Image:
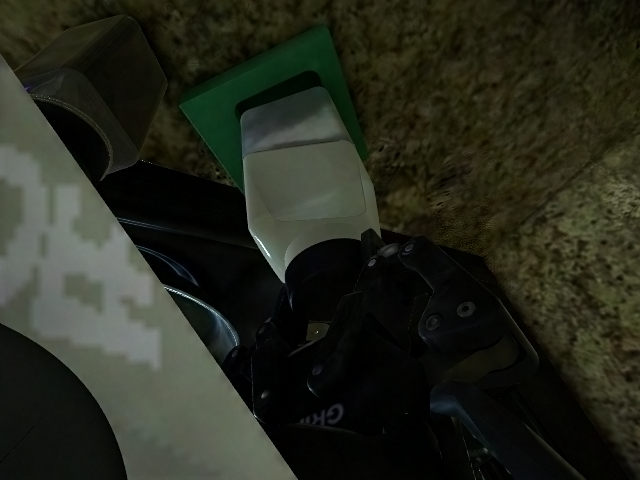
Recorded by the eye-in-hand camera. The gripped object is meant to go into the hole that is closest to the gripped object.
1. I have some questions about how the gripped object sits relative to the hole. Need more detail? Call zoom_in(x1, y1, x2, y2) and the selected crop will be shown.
zoom_in(50, 0, 410, 360)
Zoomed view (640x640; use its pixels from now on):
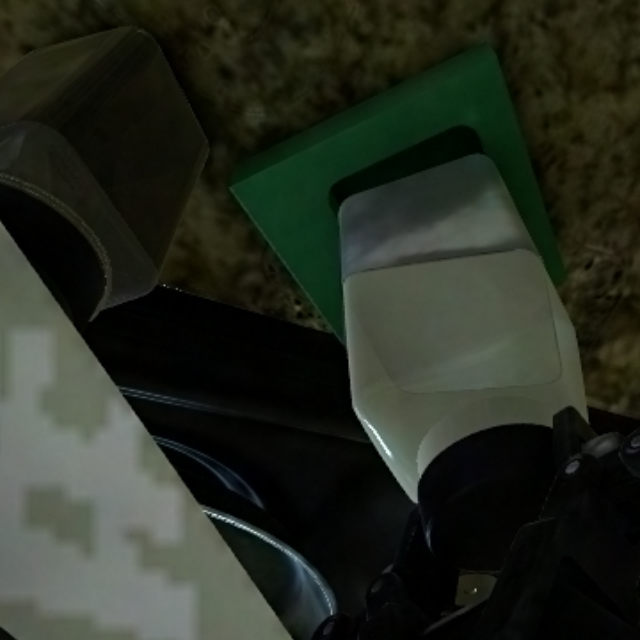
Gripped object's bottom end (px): [433, 242]
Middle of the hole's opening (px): [428, 227]
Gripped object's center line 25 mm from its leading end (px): [441, 270]
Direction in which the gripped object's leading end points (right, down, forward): [-0.20, -0.73, 0.65]
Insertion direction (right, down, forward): [-0.16, -0.70, 0.69]
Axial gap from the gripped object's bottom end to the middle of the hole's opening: 0.72 cm
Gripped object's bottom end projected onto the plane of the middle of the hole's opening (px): [431, 235]
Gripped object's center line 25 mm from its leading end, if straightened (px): [439, 268]
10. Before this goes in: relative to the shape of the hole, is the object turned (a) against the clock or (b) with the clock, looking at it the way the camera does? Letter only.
b
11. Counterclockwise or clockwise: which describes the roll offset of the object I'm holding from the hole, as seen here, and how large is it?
Clockwise, 7°.
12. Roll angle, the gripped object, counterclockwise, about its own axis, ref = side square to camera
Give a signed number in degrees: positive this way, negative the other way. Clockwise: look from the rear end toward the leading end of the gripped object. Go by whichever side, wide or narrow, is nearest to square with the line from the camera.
3
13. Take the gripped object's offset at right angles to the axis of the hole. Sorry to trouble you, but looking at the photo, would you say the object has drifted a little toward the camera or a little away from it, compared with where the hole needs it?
away
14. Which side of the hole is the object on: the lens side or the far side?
the far side
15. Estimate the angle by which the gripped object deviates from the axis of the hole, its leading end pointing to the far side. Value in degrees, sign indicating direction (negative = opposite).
-3
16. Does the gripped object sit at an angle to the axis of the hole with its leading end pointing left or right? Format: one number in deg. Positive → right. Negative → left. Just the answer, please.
-2
